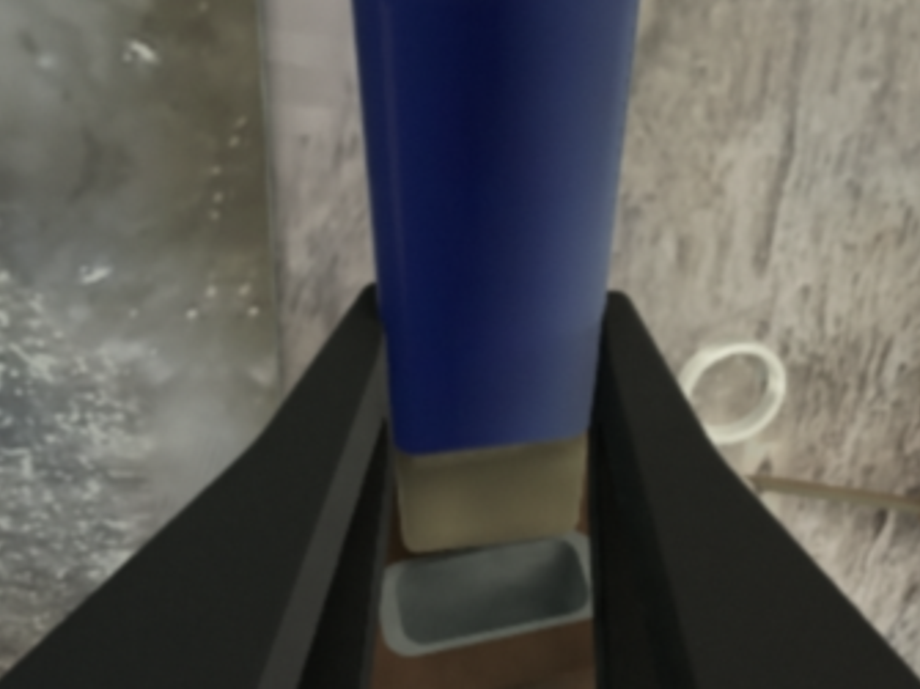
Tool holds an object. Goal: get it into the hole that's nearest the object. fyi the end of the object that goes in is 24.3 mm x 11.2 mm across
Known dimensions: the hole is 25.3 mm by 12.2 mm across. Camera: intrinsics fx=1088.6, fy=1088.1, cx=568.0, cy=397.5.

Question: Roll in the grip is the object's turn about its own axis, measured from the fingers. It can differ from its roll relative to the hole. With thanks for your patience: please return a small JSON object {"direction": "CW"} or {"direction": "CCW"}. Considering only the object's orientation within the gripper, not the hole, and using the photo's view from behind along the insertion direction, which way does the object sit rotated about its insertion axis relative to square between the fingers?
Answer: {"direction": "CCW"}

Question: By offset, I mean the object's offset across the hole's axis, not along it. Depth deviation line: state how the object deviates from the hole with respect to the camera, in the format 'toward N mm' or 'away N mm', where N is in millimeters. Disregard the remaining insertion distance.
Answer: away 7.8 mm

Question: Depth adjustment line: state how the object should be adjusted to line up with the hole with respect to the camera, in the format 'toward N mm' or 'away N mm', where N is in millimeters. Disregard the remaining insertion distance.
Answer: toward 7.8 mm

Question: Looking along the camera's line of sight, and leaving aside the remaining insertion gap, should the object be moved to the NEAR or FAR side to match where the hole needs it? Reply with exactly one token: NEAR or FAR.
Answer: NEAR

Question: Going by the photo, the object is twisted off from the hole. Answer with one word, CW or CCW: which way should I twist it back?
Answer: CCW

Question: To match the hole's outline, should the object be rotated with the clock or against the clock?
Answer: against

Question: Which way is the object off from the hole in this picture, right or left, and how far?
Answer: Left, 0.8 mm

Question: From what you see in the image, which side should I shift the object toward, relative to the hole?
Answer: The right

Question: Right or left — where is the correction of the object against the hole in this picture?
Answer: Right
